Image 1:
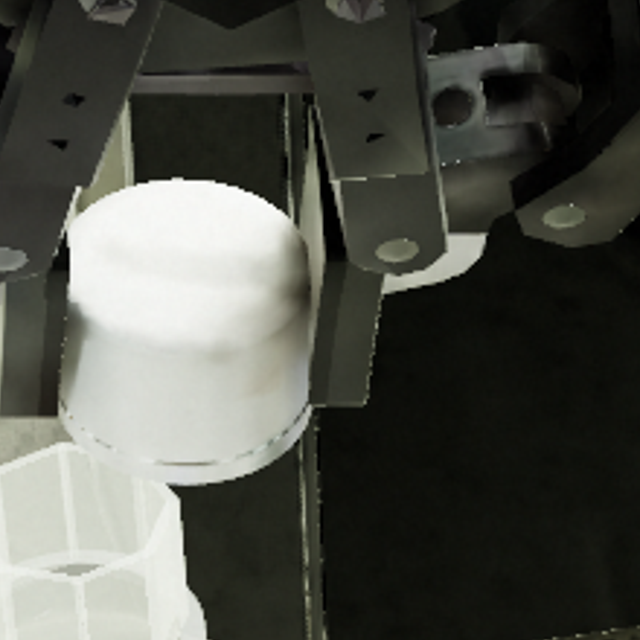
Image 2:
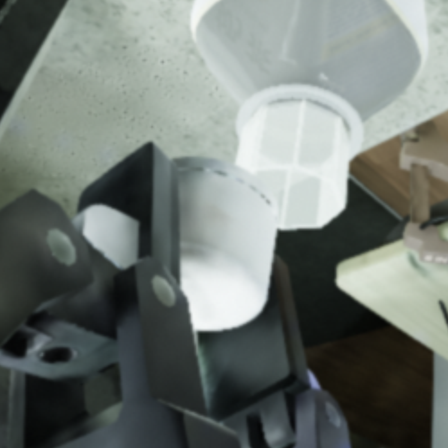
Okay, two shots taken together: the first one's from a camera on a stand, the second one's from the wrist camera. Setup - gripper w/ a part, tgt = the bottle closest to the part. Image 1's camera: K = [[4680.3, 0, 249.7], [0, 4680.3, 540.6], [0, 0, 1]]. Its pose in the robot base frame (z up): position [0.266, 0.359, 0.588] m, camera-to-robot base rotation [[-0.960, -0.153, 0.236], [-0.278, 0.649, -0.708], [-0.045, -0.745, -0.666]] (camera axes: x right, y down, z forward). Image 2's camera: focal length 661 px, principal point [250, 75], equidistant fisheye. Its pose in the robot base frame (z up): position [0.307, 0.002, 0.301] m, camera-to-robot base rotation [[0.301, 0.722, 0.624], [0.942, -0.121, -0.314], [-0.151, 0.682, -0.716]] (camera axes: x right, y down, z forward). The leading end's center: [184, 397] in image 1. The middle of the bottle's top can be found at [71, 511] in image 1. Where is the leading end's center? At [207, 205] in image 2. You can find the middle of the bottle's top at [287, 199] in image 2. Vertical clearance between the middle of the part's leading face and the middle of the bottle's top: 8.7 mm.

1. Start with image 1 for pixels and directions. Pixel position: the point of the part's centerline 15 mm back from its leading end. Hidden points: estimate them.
[183, 304]
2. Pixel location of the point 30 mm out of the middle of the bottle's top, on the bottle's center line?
[53, 319]
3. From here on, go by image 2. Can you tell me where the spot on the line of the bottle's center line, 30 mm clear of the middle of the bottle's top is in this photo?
[269, 317]
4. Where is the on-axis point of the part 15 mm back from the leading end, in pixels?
[193, 263]
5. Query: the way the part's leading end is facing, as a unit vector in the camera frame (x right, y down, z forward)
[0.15, -0.63, 0.76]
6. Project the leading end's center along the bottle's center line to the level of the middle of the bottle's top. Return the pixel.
[214, 174]
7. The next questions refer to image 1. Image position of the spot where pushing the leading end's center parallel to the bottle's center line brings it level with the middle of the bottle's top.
[187, 451]
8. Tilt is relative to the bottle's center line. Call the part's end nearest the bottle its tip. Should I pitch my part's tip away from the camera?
No.
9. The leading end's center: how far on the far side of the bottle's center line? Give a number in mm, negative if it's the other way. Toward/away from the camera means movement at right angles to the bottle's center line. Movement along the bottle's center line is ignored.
9.4
